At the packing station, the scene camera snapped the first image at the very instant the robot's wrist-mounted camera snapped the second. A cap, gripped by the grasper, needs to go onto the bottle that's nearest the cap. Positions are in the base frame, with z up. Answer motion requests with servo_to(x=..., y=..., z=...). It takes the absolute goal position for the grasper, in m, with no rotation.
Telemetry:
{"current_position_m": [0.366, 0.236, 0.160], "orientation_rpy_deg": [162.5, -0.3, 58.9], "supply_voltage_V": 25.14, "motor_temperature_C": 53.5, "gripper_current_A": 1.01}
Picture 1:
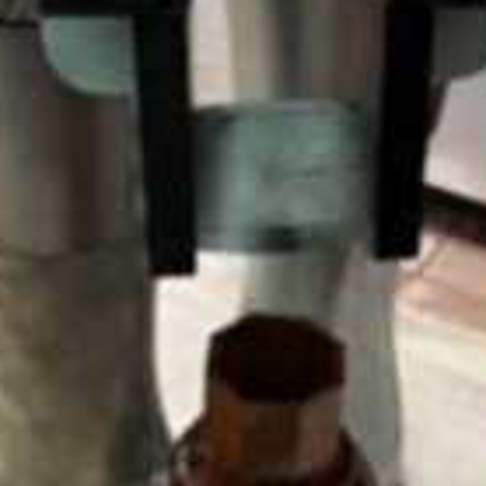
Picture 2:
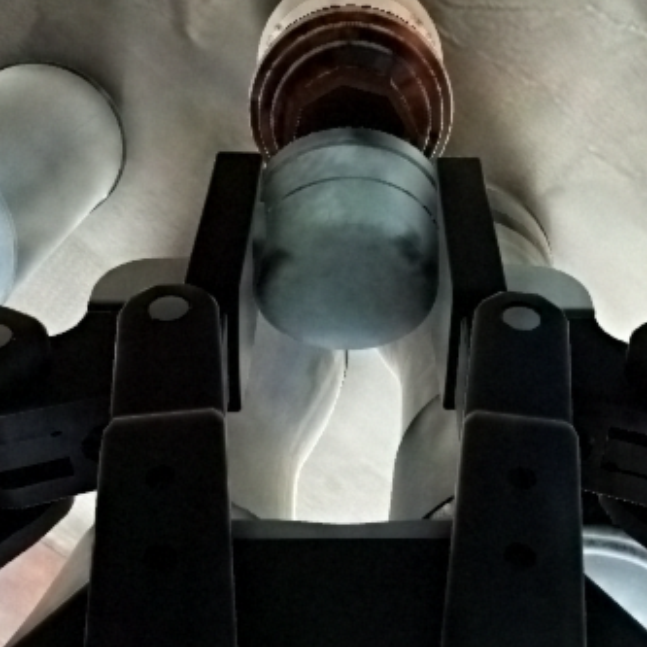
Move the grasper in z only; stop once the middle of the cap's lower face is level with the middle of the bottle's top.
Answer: servo_to(x=0.366, y=0.236, z=0.139)
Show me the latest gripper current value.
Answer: 1.01 A
